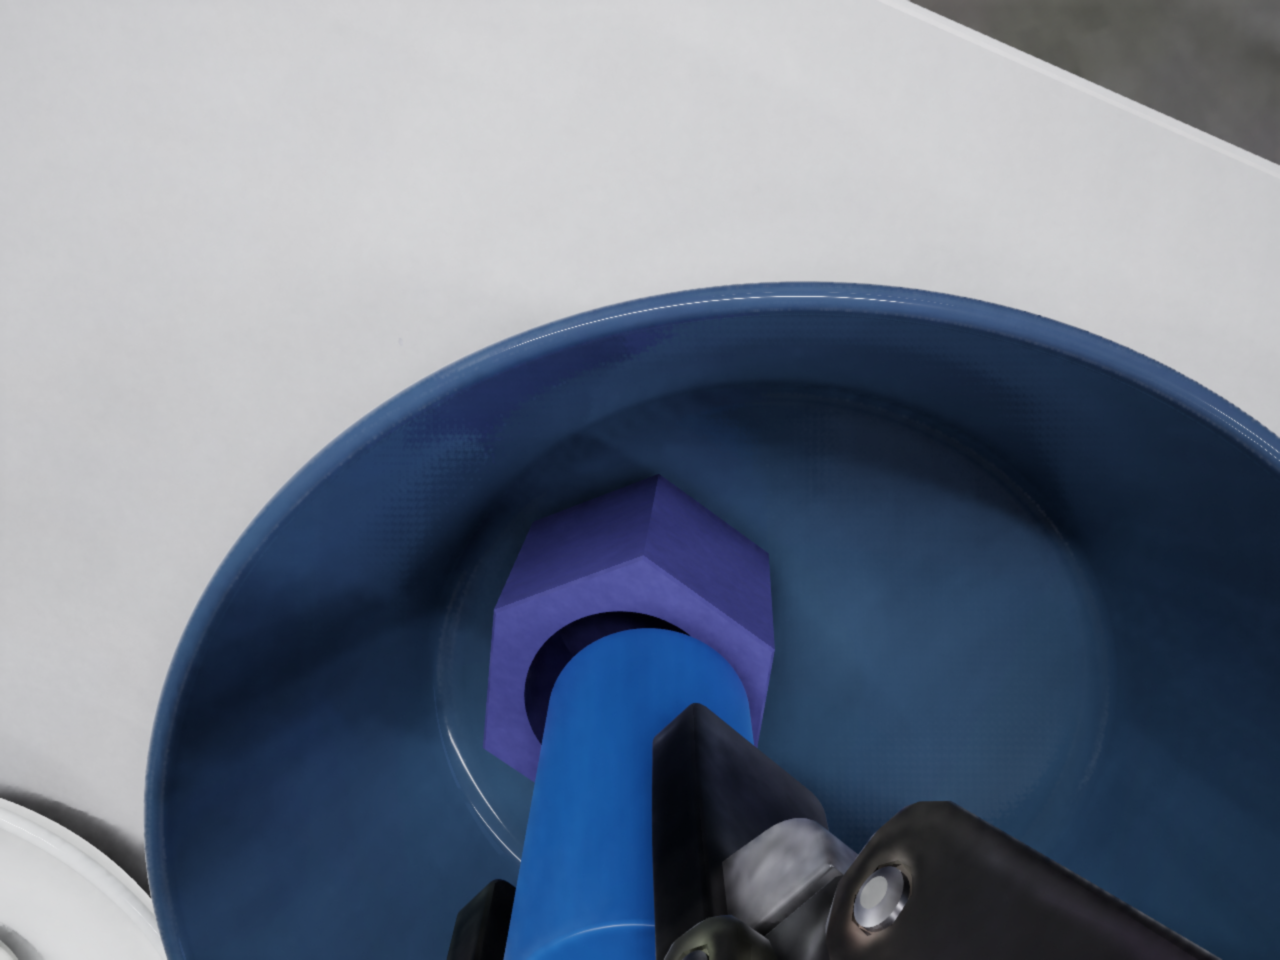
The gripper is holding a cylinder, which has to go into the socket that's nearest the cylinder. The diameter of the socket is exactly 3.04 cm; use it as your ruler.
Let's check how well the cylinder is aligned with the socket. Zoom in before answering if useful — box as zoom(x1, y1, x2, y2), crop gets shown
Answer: zoom(400, 470, 890, 960)
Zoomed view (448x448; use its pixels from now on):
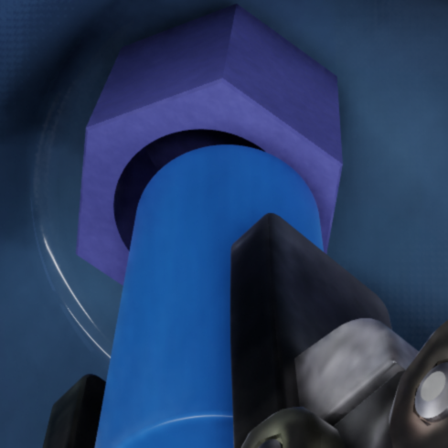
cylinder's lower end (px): [227, 224]
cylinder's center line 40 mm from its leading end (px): [223, 397]
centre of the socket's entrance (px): [205, 212]
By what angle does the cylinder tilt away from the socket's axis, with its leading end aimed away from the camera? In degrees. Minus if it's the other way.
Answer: 0
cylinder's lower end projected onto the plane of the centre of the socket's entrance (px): [228, 215]
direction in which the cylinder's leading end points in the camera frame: [0.02, -0.35, 0.94]
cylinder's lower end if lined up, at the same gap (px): [203, 221]
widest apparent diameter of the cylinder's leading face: 184 px
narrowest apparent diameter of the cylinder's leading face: 157 px
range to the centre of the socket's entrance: 17.5 cm
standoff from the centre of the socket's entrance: 2.7 mm
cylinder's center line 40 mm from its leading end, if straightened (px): [204, 394]
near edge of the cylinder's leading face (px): [240, 143]
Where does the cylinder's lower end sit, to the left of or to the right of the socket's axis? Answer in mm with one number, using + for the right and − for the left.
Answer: +3.9
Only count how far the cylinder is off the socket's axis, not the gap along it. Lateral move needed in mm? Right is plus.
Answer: -3.9 mm
